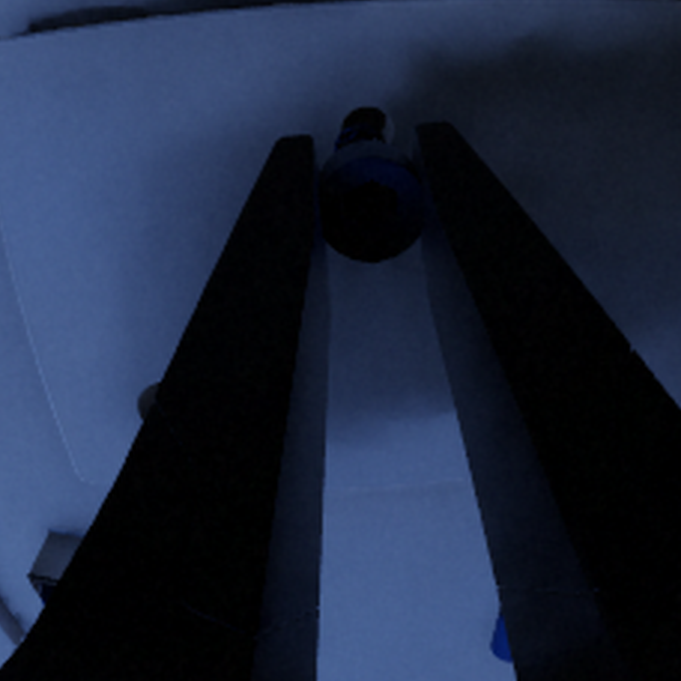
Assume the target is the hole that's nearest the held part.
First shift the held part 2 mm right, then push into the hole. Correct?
Yes. It's already straight, so go ahead.
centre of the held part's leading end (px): (360, 147)
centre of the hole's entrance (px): (367, 132)
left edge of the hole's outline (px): (341, 132)
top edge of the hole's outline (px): (367, 106)
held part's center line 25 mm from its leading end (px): (370, 202)
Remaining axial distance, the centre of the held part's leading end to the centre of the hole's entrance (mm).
Hard to tell when looking along the axis: about 1 to 13 mm. A look from the side would help.
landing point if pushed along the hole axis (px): (357, 133)
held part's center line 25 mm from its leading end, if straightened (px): (369, 195)
